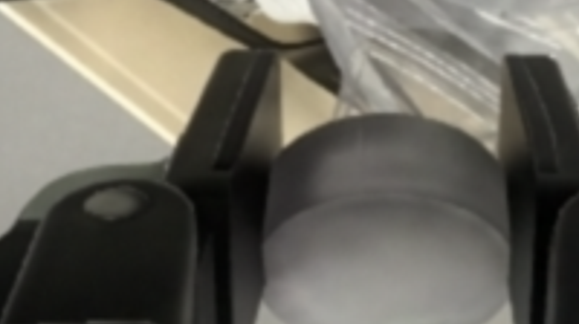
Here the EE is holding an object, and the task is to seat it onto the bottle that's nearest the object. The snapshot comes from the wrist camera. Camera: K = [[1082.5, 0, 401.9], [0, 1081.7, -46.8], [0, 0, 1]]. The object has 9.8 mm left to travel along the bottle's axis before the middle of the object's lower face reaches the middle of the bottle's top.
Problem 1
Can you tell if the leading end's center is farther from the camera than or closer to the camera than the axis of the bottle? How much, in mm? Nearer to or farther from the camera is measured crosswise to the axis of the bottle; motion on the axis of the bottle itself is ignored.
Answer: Closer, 1 mm

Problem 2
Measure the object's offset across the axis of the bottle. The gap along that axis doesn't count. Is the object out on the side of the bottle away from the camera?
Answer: No

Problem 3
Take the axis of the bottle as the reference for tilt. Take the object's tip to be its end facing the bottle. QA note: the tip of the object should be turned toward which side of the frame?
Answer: Right

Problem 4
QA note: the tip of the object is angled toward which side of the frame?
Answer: Left

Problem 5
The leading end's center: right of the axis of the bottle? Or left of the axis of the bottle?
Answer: Left
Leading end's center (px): x=385, y=195
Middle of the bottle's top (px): x=414, y=148
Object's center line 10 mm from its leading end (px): x=385, y=266
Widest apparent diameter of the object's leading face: 249 px
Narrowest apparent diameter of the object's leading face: 162 px
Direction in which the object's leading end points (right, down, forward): [-0.01, -0.62, 0.79]
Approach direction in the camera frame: [0.24, -0.58, 0.78]
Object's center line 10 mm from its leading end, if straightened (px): x=362, y=262
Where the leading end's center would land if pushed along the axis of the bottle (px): x=405, y=136
